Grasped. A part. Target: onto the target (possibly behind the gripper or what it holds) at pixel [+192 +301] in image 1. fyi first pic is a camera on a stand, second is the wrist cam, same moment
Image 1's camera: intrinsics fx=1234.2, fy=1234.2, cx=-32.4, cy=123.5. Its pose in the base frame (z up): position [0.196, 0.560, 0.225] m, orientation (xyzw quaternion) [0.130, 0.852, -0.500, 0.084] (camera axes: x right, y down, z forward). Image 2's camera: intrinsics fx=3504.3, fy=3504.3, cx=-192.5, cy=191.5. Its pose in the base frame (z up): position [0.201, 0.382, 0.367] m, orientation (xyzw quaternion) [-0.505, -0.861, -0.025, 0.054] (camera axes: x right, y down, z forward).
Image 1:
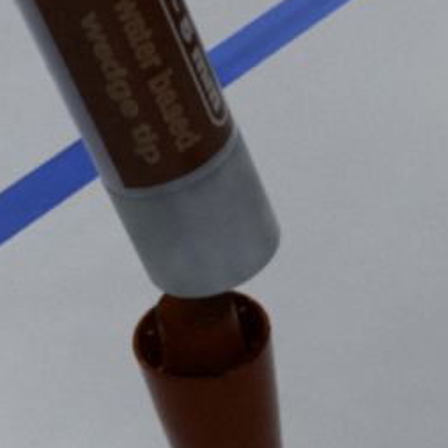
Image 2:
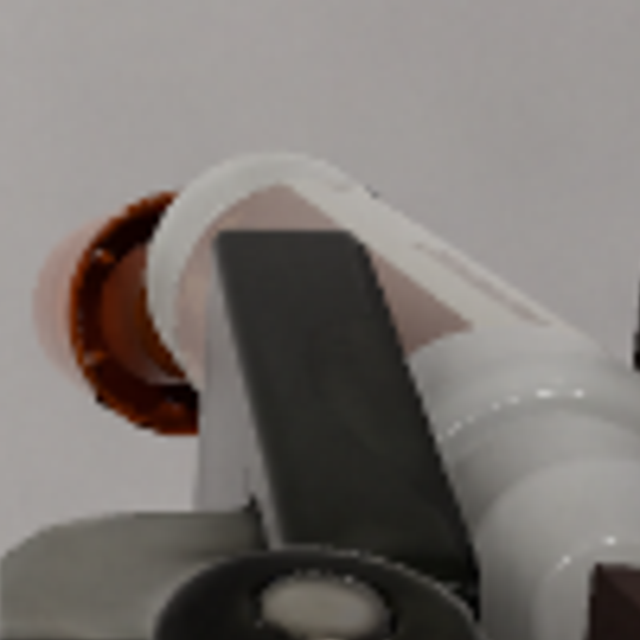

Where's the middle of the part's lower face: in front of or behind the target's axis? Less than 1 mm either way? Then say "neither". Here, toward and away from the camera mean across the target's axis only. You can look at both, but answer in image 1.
neither
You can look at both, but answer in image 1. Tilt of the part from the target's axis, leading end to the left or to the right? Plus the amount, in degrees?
9° right
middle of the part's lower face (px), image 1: [213, 250]
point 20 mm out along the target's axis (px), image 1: [162, 176]
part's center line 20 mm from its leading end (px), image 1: [156, 125]
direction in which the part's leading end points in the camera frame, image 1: [0.43, 0.79, 0.44]
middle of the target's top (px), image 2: [205, 315]
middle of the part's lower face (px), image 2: [270, 276]
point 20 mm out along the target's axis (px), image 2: [275, 322]
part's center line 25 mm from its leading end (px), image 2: [325, 329]
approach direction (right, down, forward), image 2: [-0.12, 0.01, 0.99]
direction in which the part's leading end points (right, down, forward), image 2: [0.00, -0.11, 0.99]
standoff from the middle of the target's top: 7.7 mm
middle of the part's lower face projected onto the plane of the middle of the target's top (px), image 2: [244, 275]
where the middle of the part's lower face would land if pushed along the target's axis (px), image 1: [224, 297]
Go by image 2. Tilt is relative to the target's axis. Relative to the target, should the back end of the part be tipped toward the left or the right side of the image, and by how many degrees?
Toward the right side, 6 degrees
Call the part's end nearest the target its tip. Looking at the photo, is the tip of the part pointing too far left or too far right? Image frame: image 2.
It's pointing too far right.
